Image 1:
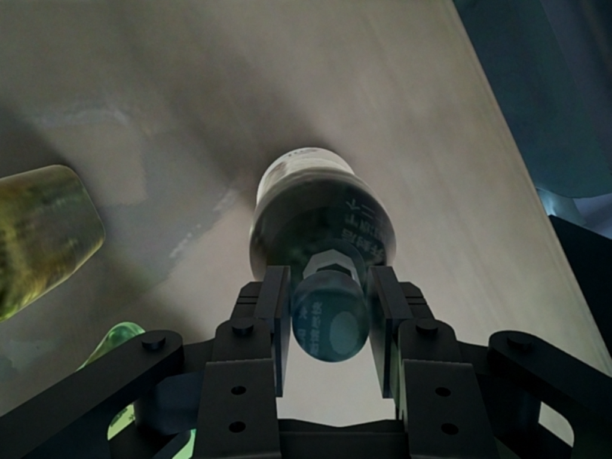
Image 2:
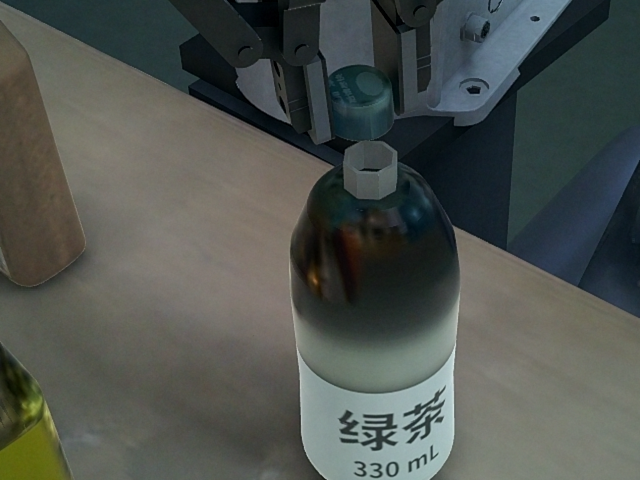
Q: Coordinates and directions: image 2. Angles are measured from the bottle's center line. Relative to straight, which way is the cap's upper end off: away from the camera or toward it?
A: Its upper end is off toward the camera.
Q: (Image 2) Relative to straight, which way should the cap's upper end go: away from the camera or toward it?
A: Its upper end should go away from the camera.
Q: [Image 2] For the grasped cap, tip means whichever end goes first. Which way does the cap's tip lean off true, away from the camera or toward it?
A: Away
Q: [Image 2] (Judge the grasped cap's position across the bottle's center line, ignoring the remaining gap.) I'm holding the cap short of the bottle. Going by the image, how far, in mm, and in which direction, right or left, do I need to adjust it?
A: 2.9 mm, right
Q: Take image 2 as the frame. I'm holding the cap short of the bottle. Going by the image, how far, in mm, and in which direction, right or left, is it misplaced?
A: 2.9 mm, left
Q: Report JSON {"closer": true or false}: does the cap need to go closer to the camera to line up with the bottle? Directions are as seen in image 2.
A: {"closer": false}
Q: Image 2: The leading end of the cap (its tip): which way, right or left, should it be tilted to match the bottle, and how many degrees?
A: Left, 2.5°
